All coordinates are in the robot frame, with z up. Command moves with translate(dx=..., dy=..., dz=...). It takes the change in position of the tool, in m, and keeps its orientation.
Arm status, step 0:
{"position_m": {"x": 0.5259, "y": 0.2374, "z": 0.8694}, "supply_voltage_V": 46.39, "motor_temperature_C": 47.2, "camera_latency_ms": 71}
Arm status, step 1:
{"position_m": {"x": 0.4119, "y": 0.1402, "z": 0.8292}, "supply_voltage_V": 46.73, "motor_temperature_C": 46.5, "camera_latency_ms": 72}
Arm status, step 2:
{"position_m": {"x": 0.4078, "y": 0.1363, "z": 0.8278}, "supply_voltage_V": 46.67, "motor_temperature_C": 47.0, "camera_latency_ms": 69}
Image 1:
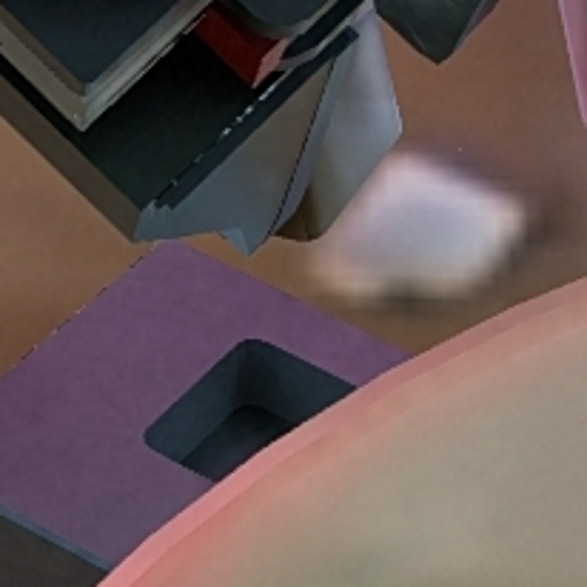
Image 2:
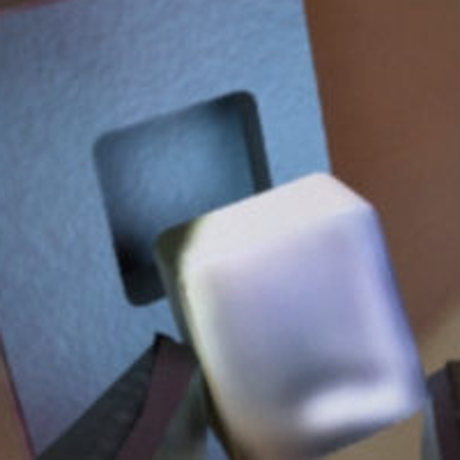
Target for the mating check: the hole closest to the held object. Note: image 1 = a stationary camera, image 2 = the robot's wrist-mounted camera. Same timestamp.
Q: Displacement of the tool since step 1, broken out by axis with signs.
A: {"x": -0.0041, "y": -0.0039, "z": -0.0014}
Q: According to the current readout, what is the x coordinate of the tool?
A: 0.4078
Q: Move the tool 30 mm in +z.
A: translate(dx=0.0000, dy=0.0000, dz=0.0300)
